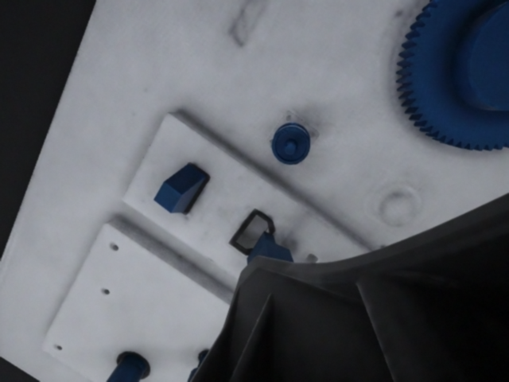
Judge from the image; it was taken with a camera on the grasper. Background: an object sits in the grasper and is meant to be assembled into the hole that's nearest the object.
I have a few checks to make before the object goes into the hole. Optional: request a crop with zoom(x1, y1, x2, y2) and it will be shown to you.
zoom(230, 190, 340, 300)
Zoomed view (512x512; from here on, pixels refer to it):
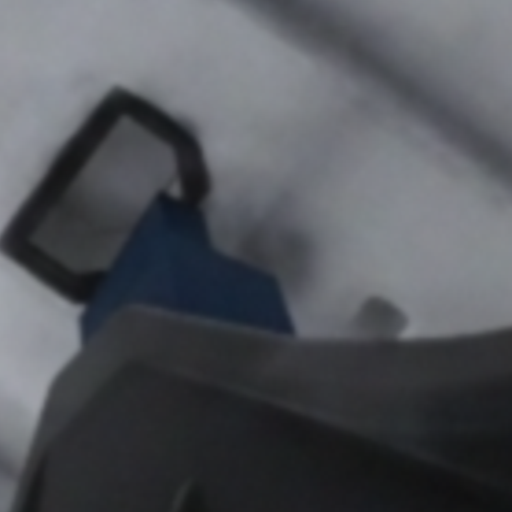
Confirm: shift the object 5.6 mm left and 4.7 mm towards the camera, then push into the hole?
No. Tilt the object's rear end 13° left, pivoting on its leading end. Then make that move, and guide it straight in.
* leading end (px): (151, 270)
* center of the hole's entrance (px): (112, 206)
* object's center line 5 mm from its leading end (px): (156, 299)
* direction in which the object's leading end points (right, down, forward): [-0.07, -0.36, 0.93]
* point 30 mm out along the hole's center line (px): (54, 379)
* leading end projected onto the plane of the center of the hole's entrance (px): (153, 262)
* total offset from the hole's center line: 7.3 mm
